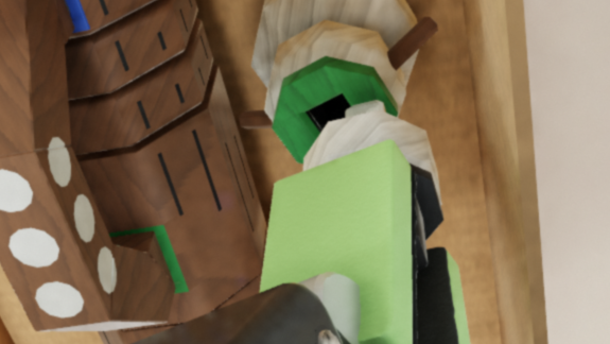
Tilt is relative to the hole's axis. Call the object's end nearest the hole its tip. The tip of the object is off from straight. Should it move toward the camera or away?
away
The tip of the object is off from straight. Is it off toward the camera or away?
toward
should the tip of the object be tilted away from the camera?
yes
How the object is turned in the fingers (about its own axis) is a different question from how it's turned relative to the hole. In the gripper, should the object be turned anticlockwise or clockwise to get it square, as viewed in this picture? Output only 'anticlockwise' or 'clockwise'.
anticlockwise
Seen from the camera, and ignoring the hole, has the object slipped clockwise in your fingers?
Yes
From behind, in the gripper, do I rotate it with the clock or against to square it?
against
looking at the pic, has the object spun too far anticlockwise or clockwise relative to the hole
clockwise
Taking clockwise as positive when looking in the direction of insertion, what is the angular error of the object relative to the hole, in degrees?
14°
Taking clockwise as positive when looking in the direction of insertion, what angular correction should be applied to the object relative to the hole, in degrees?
-14°
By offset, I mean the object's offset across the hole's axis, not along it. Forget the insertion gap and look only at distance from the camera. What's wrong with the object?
Too close to the camera.
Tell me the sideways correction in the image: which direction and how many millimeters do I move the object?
Left, 7.2 mm
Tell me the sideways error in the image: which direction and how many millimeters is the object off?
Right, 7.2 mm
